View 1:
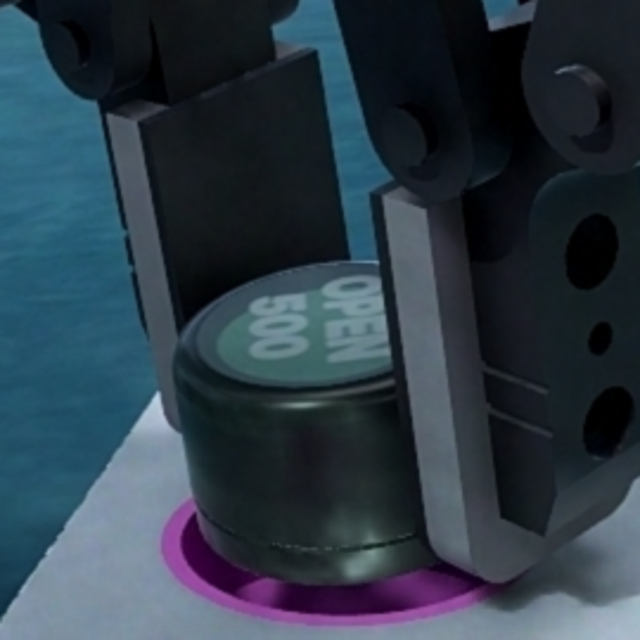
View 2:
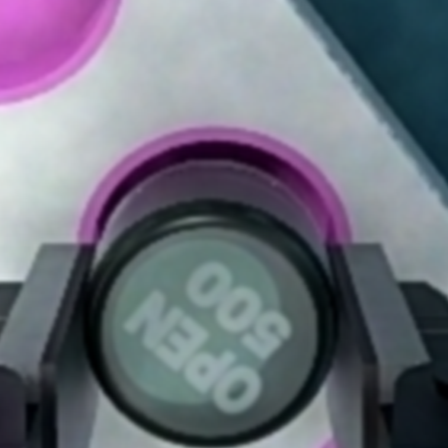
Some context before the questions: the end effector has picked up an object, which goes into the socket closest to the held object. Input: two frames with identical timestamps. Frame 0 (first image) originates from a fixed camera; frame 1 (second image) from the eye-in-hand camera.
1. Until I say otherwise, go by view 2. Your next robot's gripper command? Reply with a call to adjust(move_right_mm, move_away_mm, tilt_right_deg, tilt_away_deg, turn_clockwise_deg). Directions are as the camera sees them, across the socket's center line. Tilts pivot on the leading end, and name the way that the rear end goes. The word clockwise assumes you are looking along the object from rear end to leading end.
adjust(0.4, -0.2, 1, 8, 0)
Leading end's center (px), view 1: (351, 498)
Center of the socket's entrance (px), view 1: (349, 533)
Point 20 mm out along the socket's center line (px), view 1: (336, 338)
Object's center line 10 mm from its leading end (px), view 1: (336, 407)
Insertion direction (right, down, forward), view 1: [0.10, 0.97, 0.23]
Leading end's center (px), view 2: (212, 271)
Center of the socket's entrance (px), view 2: (214, 256)
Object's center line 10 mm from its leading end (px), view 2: (211, 301)
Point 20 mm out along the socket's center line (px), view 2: (218, 339)
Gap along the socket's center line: 4 mm
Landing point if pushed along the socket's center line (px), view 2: (211, 257)
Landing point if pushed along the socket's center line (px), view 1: (353, 534)
